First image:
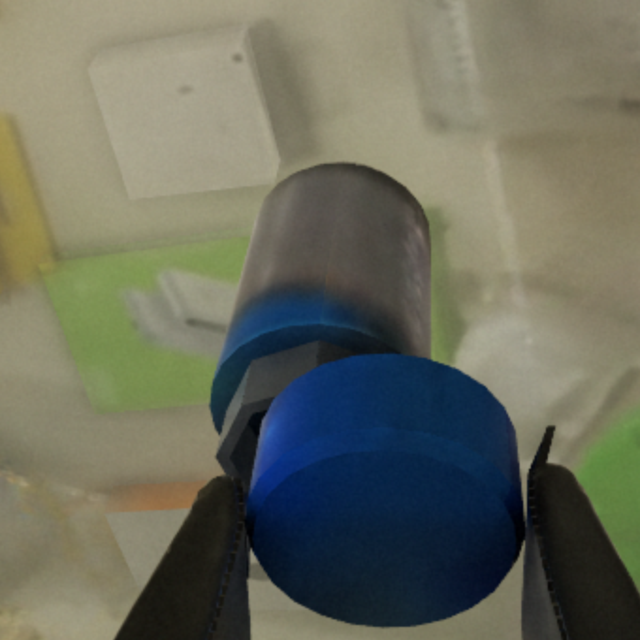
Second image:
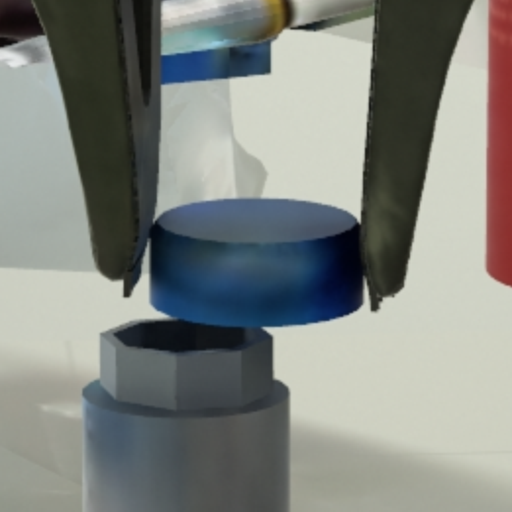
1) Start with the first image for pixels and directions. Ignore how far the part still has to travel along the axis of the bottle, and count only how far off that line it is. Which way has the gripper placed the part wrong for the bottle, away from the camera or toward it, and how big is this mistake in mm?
Toward the camera, 6 mm.

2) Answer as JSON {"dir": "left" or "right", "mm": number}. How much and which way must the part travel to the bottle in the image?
{"dir": "left", "mm": 8}
